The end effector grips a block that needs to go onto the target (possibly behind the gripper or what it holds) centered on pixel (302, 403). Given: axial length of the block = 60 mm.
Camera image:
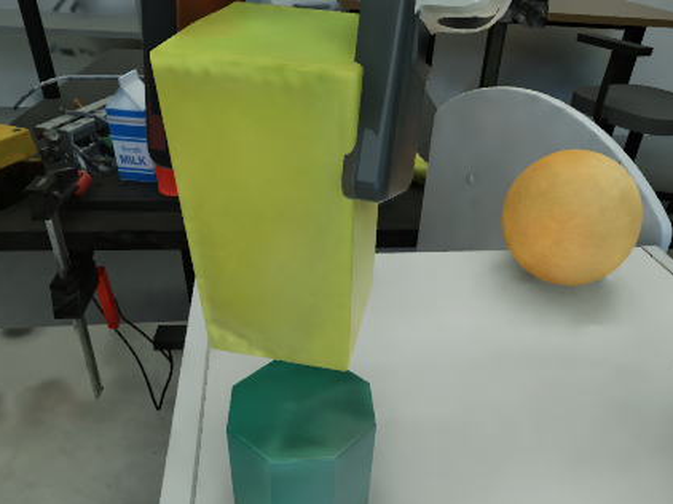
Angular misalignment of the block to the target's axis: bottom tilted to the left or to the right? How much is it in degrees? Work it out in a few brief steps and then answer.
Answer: Bottom at (297,314)
50 mm back along its center line: (285,94)
If it were straight, that would be at (295,83)
The difference has a component of 9.8 px to the left
At about 5.91 px/mm, that's 9.8 / 5.91 = 1.7 mm
Its top leans asin(1.7 / 50) = 2° that way, so its bottom points to the right
Answer: Right, 2 deg
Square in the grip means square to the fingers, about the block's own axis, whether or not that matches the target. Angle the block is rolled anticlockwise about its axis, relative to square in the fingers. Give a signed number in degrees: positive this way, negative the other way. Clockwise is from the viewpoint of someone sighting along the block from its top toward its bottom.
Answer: 6
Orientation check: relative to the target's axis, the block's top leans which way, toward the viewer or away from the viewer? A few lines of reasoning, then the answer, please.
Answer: If it were straight, the block would be seen about 54° from end-on
It's seen about 47° from end-on
Its top leans 54 - 47 = 7° toward the viewer, so its bottom points away from the viewer
Answer: Toward
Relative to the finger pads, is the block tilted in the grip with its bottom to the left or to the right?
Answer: Left
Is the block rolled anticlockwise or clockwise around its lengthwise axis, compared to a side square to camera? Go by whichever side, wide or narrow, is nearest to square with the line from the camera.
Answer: Clockwise
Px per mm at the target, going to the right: 3.9
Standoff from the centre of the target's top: 29.6 mm
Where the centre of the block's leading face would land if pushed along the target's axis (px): (297,407)
